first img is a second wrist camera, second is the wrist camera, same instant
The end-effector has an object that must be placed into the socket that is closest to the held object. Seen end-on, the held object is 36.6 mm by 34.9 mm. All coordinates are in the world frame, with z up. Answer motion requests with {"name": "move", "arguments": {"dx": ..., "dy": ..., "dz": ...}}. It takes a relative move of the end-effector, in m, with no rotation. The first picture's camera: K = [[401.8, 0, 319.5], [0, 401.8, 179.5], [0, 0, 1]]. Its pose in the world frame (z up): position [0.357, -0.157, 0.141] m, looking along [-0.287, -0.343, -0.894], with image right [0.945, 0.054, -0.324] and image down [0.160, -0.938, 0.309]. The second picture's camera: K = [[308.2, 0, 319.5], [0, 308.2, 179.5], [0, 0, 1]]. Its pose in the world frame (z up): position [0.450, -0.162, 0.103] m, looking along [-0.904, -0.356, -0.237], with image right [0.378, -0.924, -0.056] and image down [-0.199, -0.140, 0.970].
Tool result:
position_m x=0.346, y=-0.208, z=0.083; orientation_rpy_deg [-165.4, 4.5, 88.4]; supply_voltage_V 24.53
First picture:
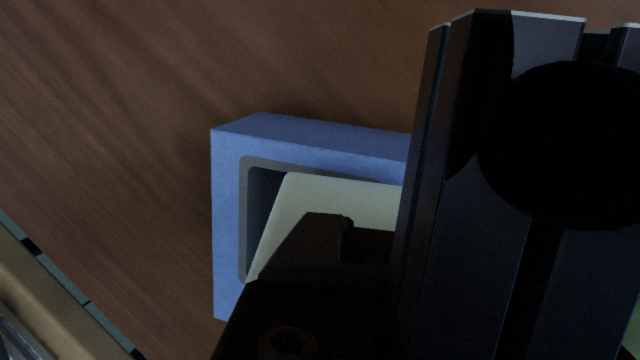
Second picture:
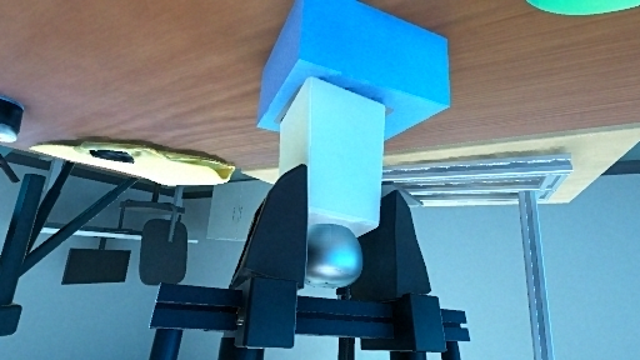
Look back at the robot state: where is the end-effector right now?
x=0.346, y=-0.208, z=0.083
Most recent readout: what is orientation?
[-165.4, 4.5, 88.4]
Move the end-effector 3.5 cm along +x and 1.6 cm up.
{"name": "move", "arguments": {"dx": 0.035, "dy": 0.000, "dz": 0.016}}
